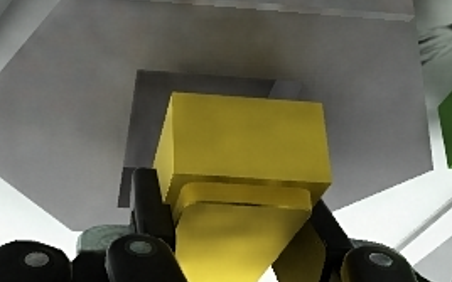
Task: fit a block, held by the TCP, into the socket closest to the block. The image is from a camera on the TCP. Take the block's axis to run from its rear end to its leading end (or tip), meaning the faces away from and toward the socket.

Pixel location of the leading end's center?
(214, 172)
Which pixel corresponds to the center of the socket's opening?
(194, 155)
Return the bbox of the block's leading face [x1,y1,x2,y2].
[137, 91, 322, 229]
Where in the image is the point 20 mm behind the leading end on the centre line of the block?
(217, 245)
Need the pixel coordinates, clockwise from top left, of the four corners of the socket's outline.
(137, 69), (304, 81), (233, 214), (117, 207)
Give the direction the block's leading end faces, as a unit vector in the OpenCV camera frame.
[0.02, -0.91, 0.42]
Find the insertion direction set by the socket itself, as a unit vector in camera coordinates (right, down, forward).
[0.03, -0.91, 0.40]
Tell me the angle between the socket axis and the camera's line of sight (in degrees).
60 degrees
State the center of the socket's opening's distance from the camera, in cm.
17.5 cm
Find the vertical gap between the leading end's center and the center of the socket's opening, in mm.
7.0 mm
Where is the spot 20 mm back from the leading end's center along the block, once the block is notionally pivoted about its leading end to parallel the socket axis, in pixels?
(216, 246)
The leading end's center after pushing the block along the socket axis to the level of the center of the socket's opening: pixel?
(214, 148)
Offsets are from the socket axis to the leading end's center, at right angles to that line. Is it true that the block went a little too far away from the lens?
No
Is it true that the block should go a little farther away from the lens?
Yes
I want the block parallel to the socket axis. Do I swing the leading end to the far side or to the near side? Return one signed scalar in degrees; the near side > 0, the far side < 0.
1
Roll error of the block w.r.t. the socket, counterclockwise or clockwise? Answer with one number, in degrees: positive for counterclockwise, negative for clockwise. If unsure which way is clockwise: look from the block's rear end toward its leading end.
-1
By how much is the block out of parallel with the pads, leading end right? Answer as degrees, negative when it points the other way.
0
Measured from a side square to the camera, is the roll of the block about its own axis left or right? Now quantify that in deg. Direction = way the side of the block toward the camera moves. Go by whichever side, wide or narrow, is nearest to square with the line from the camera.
right, 13 degrees
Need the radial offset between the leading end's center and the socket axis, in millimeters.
6.1 mm
